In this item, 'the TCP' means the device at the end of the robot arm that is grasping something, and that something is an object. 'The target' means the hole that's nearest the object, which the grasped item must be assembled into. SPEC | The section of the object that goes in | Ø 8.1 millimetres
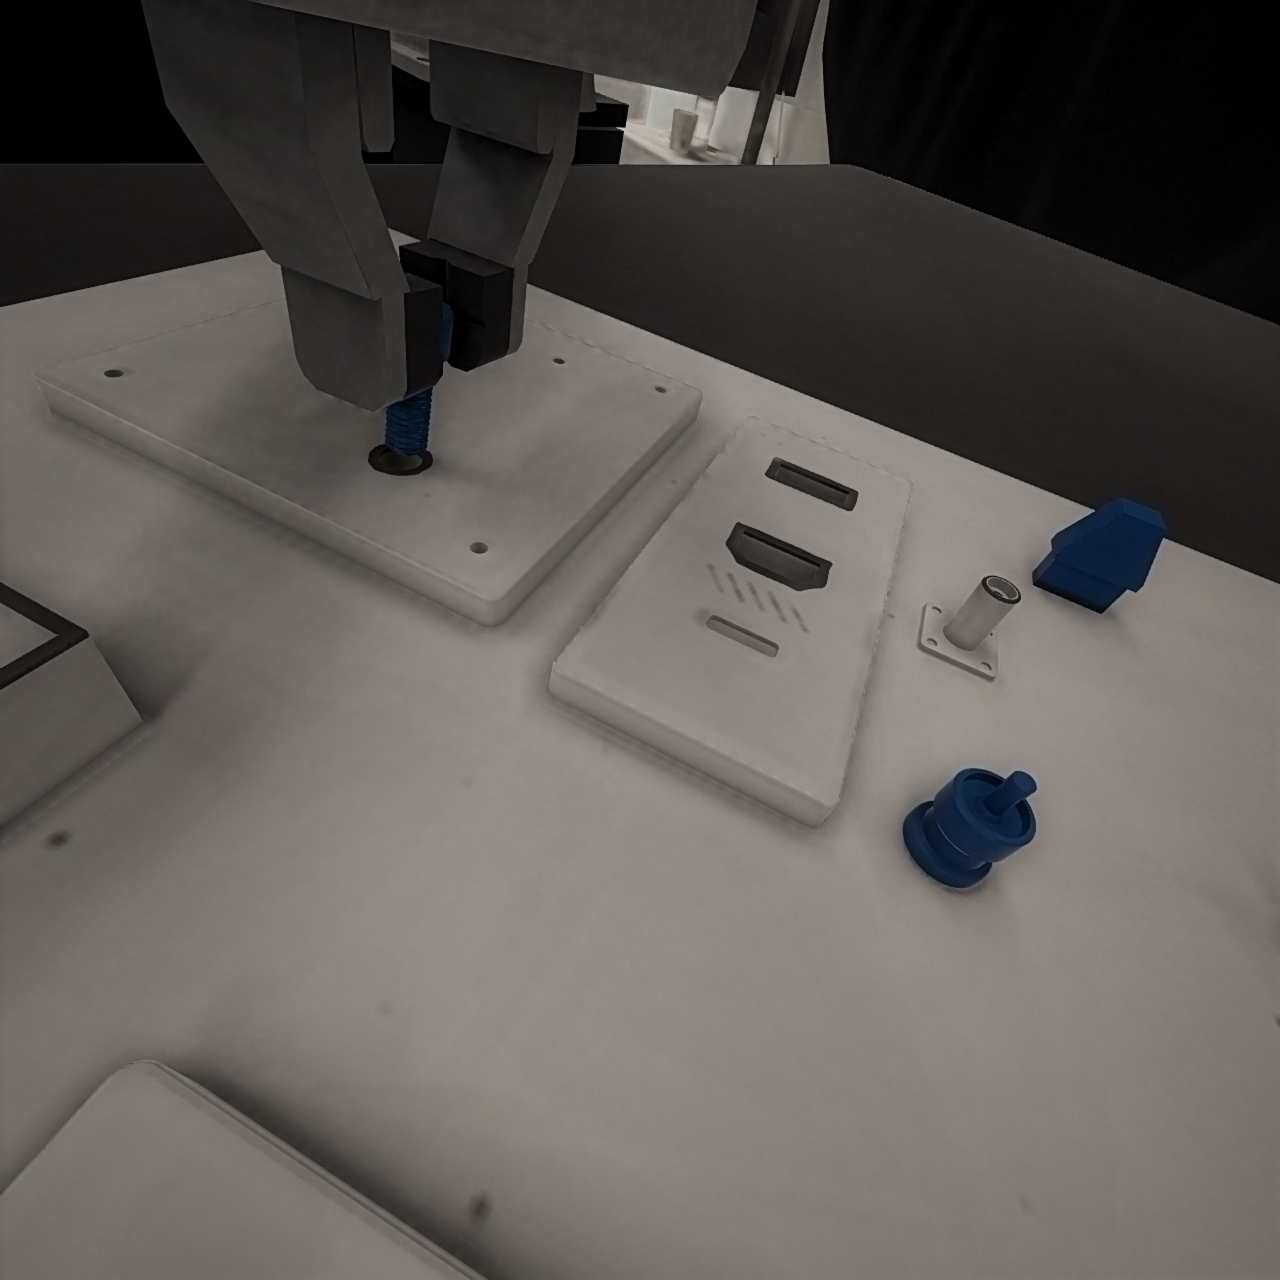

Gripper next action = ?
Swing the object's tail end 6 degrees left, pivoting on its leading end. Shift the object 0.13 cm left and 0.21 cm away from the camera. Then slide it straight in.
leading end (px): (406, 445)
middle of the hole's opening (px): (400, 458)
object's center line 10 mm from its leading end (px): (409, 400)
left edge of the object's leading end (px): (384, 442)
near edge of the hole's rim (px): (401, 470)
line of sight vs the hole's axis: 57 degrees
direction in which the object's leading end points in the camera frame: [-0.31, 0.66, 0.68]
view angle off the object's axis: 58 degrees
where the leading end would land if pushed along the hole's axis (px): (407, 464)
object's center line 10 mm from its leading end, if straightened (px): (403, 399)
